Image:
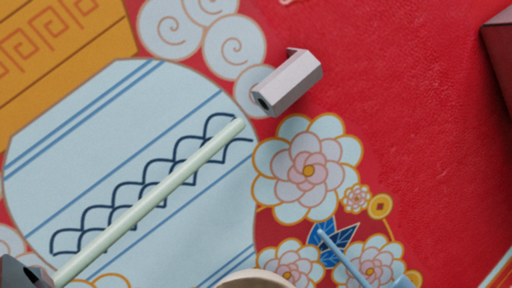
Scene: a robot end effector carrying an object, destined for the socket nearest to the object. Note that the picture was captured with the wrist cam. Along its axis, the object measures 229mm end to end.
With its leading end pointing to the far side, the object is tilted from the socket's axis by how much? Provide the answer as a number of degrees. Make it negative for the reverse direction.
15
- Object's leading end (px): [242, 121]
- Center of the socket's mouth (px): [263, 104]
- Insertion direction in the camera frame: [0.73, -0.65, 0.21]
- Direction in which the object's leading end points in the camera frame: [0.65, -0.60, 0.46]
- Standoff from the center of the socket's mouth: 12.9 mm
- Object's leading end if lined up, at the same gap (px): [243, 121]
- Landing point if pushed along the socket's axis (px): [262, 103]
